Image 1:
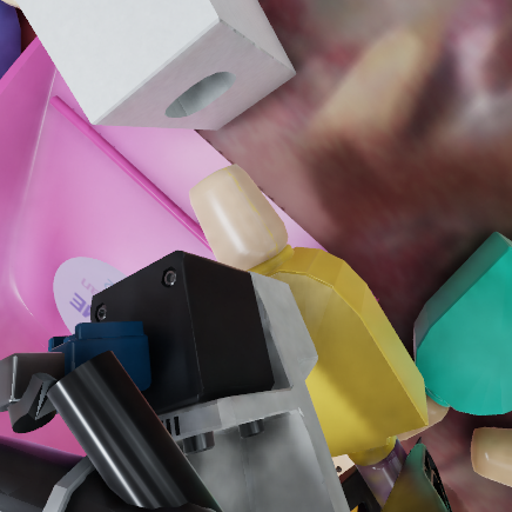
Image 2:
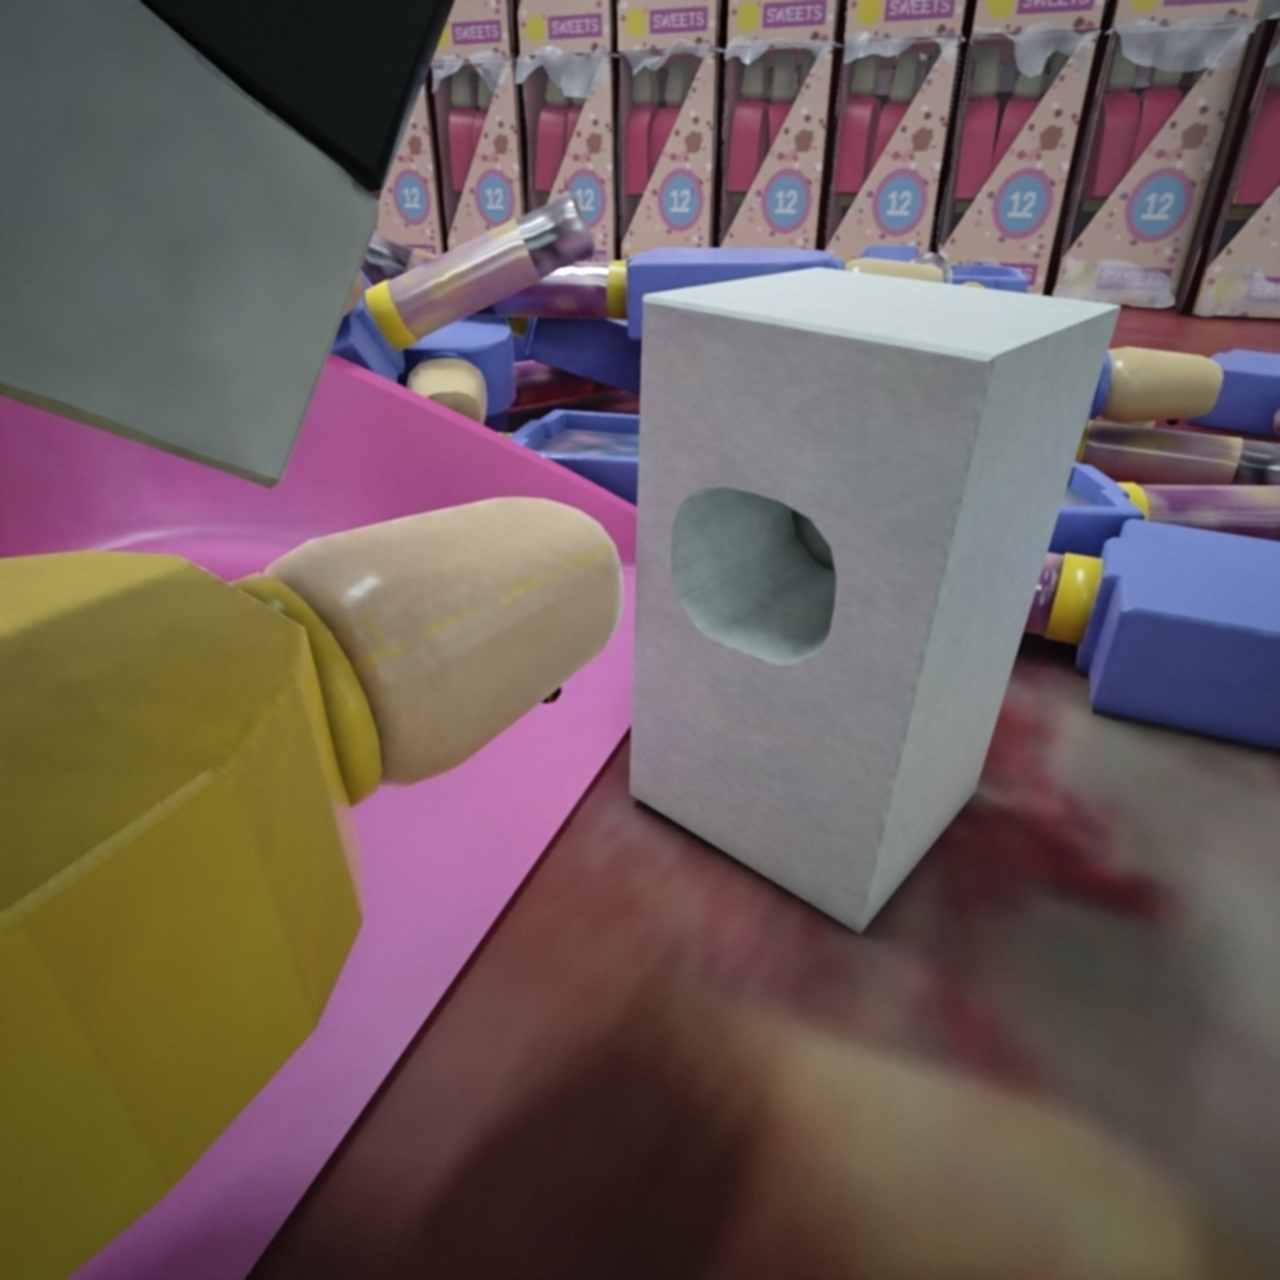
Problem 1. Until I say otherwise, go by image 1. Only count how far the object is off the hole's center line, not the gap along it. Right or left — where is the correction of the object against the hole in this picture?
Right
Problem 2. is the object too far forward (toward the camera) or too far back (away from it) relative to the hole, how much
too far forward, 4.3 mm
